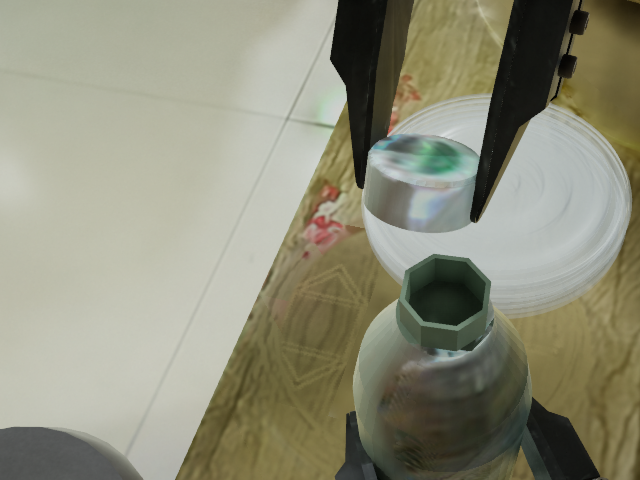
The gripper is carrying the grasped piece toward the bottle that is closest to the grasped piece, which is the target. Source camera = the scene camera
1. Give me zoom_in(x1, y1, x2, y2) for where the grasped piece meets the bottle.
zoom_in(290, 120, 540, 370)
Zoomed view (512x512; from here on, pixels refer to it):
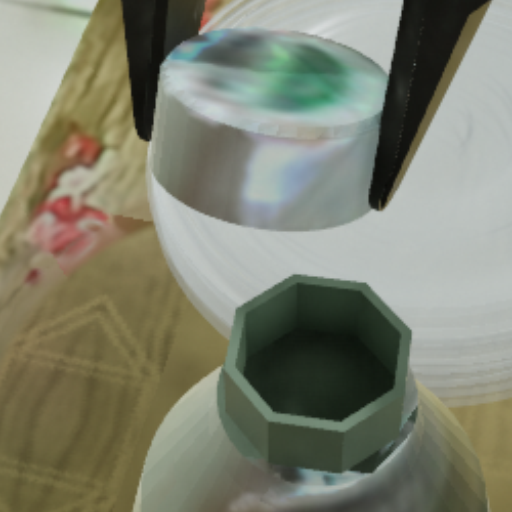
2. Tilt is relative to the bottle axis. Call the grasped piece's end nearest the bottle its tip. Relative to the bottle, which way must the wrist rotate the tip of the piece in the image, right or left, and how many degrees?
Right, 7.6 degrees
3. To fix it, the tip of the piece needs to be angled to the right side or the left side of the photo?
It needs to be angled to the right side.
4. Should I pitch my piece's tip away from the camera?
Yes.
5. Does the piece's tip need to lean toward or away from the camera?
It needs to lean away from the camera.
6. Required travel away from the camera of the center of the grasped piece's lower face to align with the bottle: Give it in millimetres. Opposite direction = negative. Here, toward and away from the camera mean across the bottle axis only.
-14.5
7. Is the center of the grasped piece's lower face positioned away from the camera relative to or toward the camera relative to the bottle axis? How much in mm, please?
14.5 mm away
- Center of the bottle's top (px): (318, 349)
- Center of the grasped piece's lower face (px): (264, 175)
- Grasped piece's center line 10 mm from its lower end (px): (275, 105)
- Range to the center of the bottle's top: 22.4 cm
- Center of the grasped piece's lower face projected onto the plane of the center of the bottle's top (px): (265, 260)
